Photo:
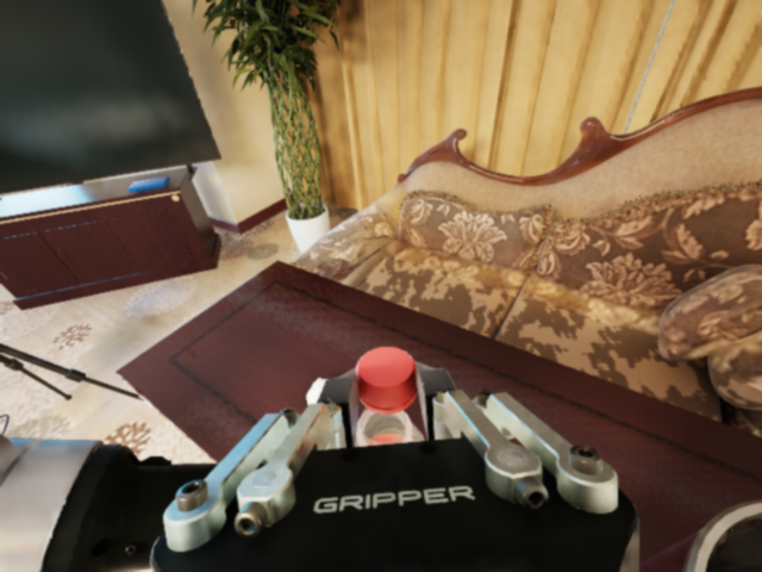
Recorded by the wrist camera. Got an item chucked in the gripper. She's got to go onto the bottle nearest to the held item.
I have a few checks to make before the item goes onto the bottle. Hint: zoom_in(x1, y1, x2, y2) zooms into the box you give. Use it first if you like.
zoom_in(300, 340, 440, 480)
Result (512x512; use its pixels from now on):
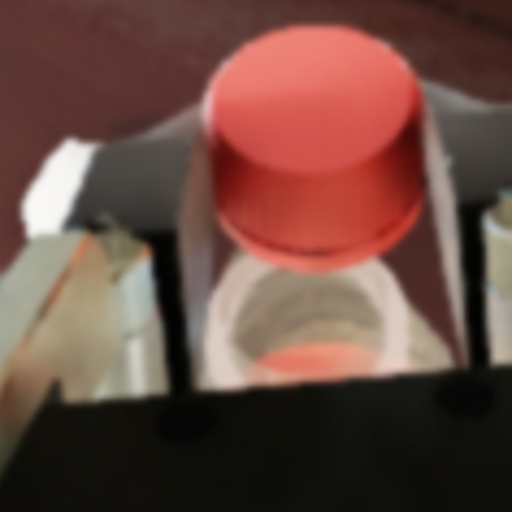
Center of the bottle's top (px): [306, 326]
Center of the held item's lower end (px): [318, 181]
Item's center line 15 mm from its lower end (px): [312, 107]
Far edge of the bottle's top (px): [296, 233]
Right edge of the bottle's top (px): [409, 313]
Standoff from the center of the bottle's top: 30.7 mm
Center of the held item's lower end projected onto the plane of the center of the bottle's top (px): [329, 291]
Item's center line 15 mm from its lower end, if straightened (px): [311, 117]
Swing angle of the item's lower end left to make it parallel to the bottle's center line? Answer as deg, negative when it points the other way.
-1
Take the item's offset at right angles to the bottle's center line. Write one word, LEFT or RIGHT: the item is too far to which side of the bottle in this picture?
RIGHT
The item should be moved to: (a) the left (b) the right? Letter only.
a
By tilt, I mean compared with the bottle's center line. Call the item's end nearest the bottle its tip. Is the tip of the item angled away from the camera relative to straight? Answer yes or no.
no
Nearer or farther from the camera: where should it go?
nearer
